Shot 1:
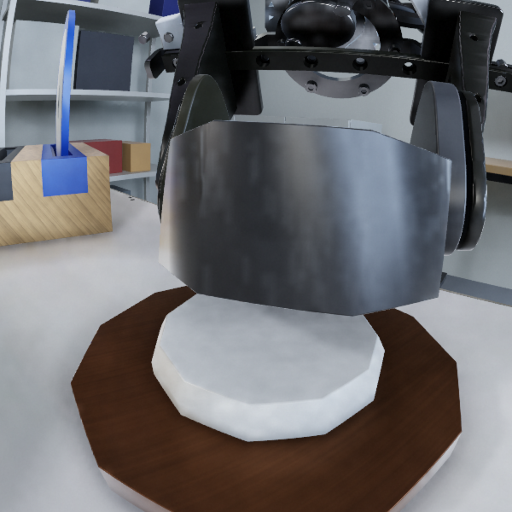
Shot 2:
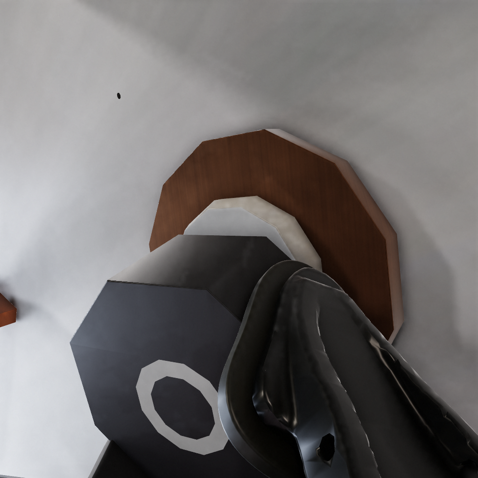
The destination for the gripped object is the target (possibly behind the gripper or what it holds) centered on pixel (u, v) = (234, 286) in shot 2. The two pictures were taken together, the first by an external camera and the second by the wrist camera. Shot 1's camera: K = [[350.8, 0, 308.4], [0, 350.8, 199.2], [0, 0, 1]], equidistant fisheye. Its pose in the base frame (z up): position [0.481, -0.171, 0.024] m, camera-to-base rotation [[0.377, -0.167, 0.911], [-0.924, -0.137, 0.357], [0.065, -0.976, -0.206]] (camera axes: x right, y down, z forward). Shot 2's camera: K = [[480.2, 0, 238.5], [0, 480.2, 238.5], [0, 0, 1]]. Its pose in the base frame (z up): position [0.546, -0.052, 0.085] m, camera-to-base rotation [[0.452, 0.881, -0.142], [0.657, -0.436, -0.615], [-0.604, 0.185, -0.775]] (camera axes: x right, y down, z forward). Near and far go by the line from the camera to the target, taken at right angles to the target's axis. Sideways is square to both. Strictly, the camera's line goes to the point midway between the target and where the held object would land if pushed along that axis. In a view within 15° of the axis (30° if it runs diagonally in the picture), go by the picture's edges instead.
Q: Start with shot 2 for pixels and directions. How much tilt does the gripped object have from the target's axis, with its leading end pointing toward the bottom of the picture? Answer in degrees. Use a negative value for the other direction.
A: -13
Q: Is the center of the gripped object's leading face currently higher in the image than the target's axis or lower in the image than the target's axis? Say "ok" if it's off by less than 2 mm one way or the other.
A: lower
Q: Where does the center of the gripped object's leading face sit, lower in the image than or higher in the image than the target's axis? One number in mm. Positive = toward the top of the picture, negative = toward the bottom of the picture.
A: -14
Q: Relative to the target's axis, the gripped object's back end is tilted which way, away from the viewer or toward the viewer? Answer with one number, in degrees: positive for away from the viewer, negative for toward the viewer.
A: -4
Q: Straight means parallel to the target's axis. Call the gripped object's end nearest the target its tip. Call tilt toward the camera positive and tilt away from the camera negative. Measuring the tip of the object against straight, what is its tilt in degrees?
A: -4°
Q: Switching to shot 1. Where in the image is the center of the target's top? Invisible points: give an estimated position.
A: [268, 328]
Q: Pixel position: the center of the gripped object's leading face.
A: [298, 274]
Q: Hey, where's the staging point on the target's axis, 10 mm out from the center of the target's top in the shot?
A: [269, 286]
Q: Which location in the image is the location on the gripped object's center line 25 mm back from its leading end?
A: [309, 168]
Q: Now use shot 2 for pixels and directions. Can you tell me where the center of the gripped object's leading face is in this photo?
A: [238, 340]
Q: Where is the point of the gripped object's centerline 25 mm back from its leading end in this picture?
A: [189, 399]
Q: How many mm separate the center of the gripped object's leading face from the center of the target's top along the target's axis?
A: 8 mm
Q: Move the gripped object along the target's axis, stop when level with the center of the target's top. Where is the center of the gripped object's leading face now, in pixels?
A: [255, 330]
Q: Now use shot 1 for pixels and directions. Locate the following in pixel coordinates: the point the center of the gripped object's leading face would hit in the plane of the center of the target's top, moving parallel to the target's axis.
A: [297, 302]
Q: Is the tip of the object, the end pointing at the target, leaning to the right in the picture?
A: No
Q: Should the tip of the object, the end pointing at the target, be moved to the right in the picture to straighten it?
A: Yes
